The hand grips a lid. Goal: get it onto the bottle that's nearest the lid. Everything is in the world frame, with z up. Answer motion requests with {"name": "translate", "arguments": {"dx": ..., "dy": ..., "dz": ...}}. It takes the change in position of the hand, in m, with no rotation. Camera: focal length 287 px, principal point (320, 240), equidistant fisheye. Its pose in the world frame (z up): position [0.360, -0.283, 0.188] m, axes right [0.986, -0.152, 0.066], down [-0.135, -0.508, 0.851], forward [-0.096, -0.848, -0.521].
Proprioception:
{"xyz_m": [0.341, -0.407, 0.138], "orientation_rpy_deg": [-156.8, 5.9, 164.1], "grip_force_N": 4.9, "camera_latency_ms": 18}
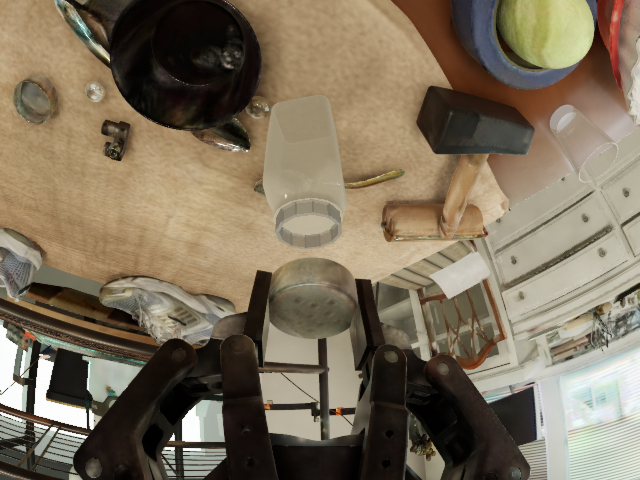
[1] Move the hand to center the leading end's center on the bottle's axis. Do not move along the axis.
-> {"name": "translate", "arguments": {"dx": 0.000, "dy": -0.002, "dz": 0.000}}
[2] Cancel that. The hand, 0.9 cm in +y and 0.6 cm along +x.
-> {"name": "translate", "arguments": {"dx": 0.006, "dy": 0.009, "dz": 0.000}}
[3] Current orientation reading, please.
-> [-156.8, 5.9, 164.1]
